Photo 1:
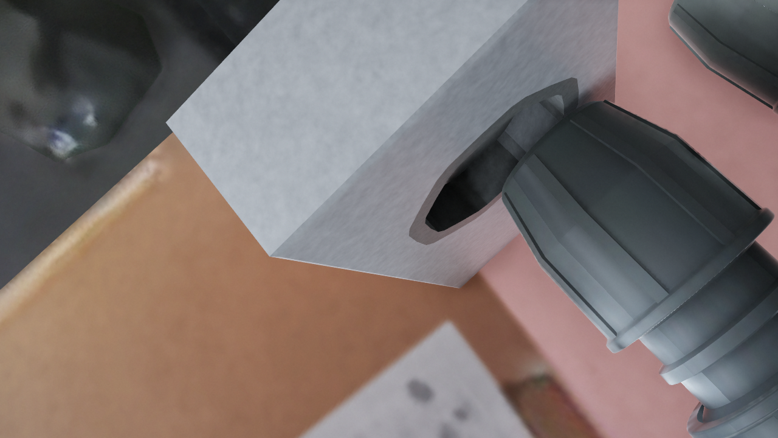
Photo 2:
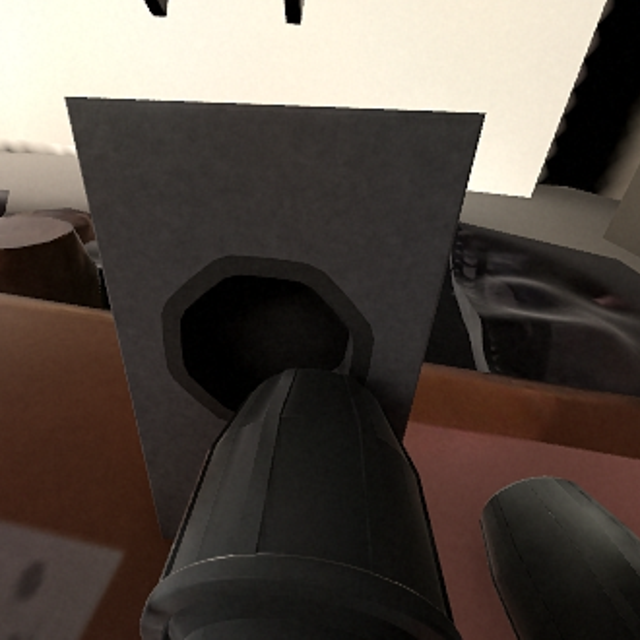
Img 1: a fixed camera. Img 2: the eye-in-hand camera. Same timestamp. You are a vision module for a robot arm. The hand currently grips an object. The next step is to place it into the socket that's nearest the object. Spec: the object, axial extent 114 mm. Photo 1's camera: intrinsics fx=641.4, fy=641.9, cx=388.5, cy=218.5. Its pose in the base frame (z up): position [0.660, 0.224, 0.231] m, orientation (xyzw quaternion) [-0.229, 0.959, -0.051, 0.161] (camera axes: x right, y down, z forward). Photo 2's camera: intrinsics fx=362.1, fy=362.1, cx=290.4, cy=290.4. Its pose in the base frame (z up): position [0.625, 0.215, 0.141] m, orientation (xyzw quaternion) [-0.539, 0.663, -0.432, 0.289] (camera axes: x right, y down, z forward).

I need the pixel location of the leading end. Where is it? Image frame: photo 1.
(549, 150)
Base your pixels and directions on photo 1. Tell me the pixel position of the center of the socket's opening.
(496, 167)
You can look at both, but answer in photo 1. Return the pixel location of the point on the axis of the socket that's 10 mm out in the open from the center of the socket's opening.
(526, 198)
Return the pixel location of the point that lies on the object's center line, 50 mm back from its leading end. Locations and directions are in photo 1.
(704, 299)
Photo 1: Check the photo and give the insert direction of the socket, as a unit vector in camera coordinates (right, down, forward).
[-0.63, -0.71, 0.32]
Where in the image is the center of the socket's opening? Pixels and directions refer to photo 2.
(264, 354)
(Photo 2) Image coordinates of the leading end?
(313, 418)
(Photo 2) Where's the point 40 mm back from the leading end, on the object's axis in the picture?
(300, 613)
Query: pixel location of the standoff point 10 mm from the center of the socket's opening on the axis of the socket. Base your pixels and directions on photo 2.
(256, 382)
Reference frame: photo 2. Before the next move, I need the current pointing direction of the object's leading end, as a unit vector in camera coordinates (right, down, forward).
[0.11, -0.46, 0.88]
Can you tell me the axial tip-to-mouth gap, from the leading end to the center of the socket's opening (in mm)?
1.4 mm
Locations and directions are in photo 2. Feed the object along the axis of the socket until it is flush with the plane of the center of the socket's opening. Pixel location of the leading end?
(313, 413)
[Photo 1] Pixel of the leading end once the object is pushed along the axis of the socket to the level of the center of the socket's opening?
(545, 146)
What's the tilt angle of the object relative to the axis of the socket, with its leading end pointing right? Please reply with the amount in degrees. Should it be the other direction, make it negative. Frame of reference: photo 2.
0
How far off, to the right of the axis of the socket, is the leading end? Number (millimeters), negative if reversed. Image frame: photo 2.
14.4
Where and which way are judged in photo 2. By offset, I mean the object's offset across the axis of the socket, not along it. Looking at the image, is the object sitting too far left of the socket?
No
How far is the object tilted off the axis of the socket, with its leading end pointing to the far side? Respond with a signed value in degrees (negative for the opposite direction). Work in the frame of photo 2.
-1
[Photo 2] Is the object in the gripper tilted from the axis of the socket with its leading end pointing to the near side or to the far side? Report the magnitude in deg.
near side, 1°
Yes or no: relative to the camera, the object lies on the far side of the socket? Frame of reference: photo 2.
Yes
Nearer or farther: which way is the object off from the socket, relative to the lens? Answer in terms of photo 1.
Farther
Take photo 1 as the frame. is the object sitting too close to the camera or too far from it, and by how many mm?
too far from the camera, 18.4 mm
